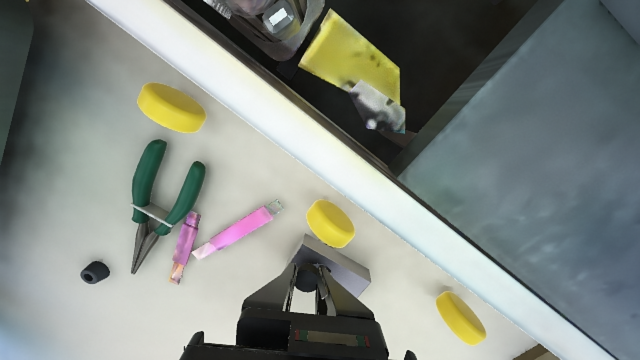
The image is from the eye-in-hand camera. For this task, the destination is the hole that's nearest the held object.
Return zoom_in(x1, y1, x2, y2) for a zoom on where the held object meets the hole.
zoom_in(250, 220, 350, 320)
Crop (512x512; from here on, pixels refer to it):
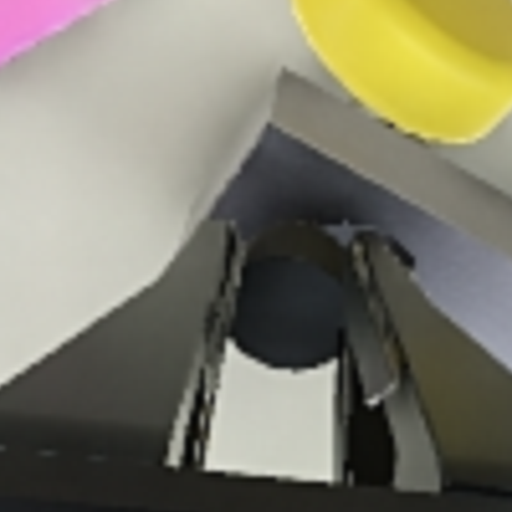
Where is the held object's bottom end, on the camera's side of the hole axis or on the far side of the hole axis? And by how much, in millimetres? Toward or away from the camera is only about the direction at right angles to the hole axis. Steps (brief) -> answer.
Leading end at [298, 263], hole at [353, 275]
Gap along the axis ≈ 2.8 mm
Pushed straight in, it lands at [300, 252]
Its miss has a component of 13.5 px towards the camera
Scale that way ≈ 4.77 px/mm
Offset = 13.5 / 4.77 = 2.8 mm
So: camera's side, 2.8 mm
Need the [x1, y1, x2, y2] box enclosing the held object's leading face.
[243, 218, 353, 308]
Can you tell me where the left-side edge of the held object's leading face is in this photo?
[243, 253]
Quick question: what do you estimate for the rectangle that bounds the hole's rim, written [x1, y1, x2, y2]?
[290, 223, 416, 326]
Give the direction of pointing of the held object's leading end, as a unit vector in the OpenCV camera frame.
[0.10, -0.30, 0.95]
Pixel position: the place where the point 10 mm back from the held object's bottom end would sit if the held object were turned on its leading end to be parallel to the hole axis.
[289, 307]
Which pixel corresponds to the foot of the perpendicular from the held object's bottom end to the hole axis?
[352, 287]
